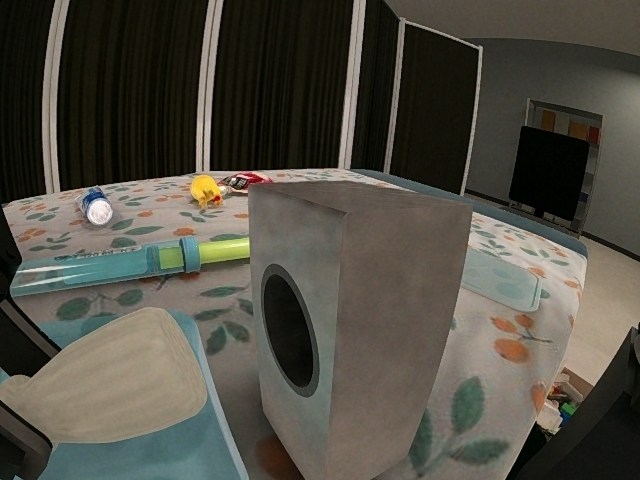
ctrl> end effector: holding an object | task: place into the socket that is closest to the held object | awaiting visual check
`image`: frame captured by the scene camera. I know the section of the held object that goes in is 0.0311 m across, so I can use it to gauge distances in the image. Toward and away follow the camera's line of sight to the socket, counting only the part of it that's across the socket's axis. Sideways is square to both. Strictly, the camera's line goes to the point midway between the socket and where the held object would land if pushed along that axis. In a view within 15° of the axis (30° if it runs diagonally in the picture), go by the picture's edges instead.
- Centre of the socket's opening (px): (284, 332)
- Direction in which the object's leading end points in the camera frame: [0.86, -0.38, 0.33]
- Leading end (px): (184, 355)
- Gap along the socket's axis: 28.5 mm

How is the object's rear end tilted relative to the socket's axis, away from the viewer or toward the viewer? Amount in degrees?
Away, 13.8°

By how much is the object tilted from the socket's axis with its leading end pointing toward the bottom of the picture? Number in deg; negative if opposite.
-12.0

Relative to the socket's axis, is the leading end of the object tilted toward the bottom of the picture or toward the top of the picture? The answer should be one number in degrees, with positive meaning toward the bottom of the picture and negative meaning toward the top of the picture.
-12.0
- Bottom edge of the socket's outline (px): (300, 387)

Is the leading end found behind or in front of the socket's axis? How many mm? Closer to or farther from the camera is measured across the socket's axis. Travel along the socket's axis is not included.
Behind, 0.2 mm
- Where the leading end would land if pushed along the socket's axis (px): (284, 333)
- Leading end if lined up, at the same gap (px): (184, 354)
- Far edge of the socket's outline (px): (268, 336)
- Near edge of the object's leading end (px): (170, 361)
